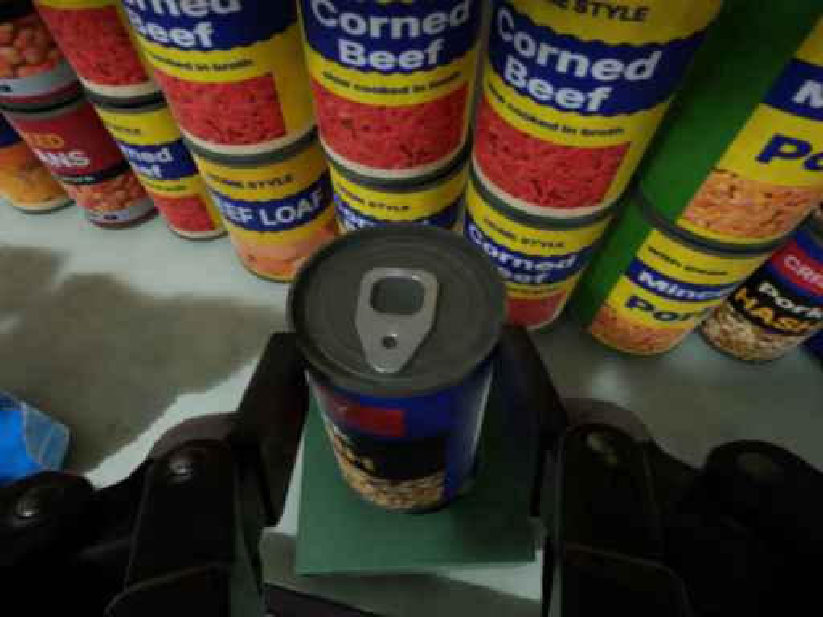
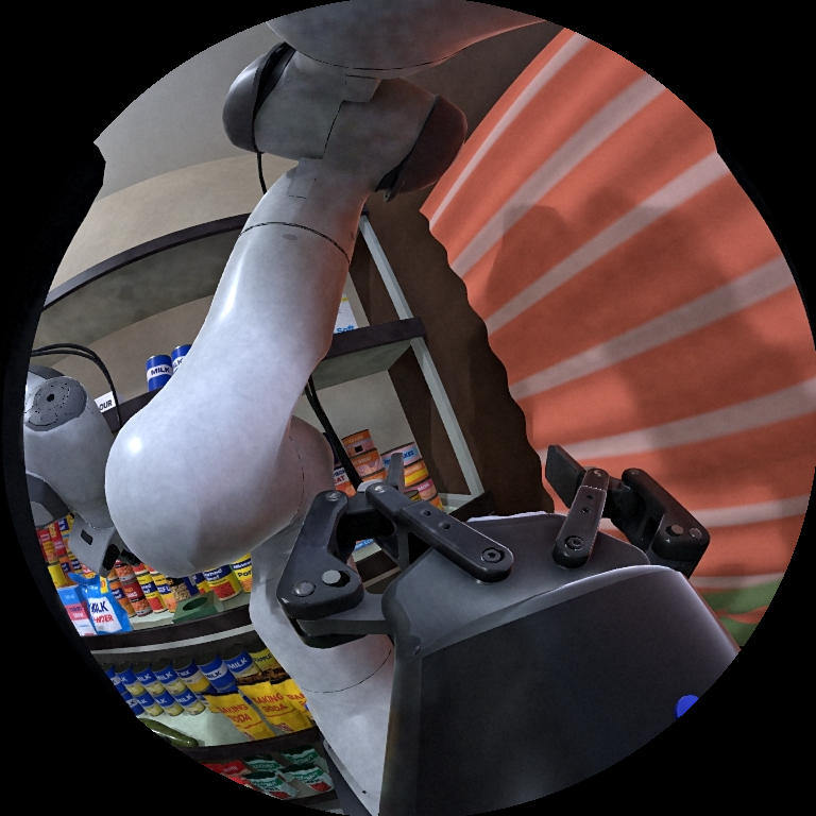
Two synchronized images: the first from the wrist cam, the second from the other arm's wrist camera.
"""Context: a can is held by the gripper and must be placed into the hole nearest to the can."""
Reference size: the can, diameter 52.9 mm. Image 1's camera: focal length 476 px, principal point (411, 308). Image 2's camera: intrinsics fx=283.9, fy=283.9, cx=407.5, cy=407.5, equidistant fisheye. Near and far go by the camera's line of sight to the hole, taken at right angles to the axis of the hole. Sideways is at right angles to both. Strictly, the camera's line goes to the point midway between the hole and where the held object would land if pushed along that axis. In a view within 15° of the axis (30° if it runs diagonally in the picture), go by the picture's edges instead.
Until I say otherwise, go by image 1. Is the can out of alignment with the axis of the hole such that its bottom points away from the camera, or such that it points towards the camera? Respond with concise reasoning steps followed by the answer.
Bottom at (405, 438)
50 mm back along its center line: (401, 366)
If it were straight, that would be at (401, 387)
The difference has a component of 21.7 px away from the camera
At about 3.22 px/mm, that's 21.7 / 3.22 = 6.7 mm
Its top leans asin(6.7 / 50) = 8° that way, so its bottom points towards the camera
Final answer: towards

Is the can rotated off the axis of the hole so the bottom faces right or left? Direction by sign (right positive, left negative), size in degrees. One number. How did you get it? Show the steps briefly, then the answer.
Bottom at (405, 438)
50 mm back along its center line: (401, 366)
If it were straight, that would be at (401, 387)
The difference has a component of 0.1 px right
At about 3.48 px/mm, that's 0.1 / 3.48 = 0.0 mm
Its top leans asin(0.0 / 50) = 0° that way
Final answer: 0

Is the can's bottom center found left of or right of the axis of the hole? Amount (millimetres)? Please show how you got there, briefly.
Bottom at (405, 438), hole at (416, 440)
Gap along the axis ≈ 15.1 mm
Pushed straight in, it lands at (406, 449)
Its miss has a component of 10.3 px left
Scale that way ≈ 2.49 px/mm
Offset = 10.3 / 2.49 = 4.1 mm
Final answer: 4.1 mm left

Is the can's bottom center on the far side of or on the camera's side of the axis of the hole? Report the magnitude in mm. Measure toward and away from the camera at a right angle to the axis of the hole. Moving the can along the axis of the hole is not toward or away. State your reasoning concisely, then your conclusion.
Image 1: bottom at (405, 438), hole at (416, 440)
Image 2: bottom at (188, 597), hole at (195, 603)
Let g be the gap along the axis, d the offset away from image 1's camera, and s the offset to the right in image 1
s ≈ -4.1 mm
In image 1 it looks 0.5 mm out along the axis: 0.28 g + 0.96 d + 0.04 s = 0.5
In image 2 it looks 13.9 mm out along the axis: 0.96 g + 0.25 d - 0.06 s = 13.9
Solving: g = 15.2 mm, d = -3.7 mm
Final answer: 3.7 mm to the camera's side
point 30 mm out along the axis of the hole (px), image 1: (416, 415)
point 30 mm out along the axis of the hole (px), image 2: (186, 588)
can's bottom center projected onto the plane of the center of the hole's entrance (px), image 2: (193, 605)
